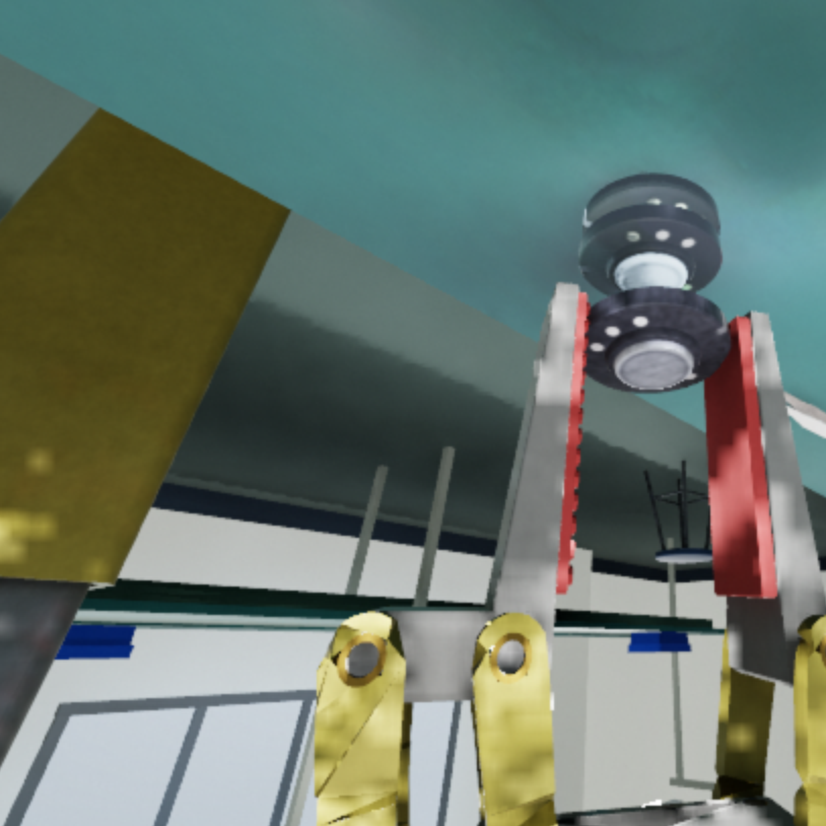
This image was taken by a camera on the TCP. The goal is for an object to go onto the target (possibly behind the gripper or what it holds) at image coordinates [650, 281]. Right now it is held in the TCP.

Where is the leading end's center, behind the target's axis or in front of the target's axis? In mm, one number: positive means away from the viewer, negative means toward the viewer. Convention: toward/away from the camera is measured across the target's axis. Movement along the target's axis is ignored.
2.9
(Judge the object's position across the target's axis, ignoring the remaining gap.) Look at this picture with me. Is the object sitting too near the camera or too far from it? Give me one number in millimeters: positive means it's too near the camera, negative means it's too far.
-2.9 mm
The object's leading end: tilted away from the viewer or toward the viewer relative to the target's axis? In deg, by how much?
Away, 8°
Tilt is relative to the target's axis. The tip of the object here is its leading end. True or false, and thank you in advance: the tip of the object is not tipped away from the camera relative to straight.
False
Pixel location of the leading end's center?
(651, 335)
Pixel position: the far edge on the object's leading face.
(653, 376)
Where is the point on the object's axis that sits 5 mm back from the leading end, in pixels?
(652, 352)
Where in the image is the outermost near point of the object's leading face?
(649, 285)
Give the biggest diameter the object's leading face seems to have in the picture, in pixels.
152 px
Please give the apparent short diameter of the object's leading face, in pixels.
90 px
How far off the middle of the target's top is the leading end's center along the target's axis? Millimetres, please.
13.6 mm
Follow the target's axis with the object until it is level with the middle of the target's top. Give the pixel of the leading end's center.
(650, 287)
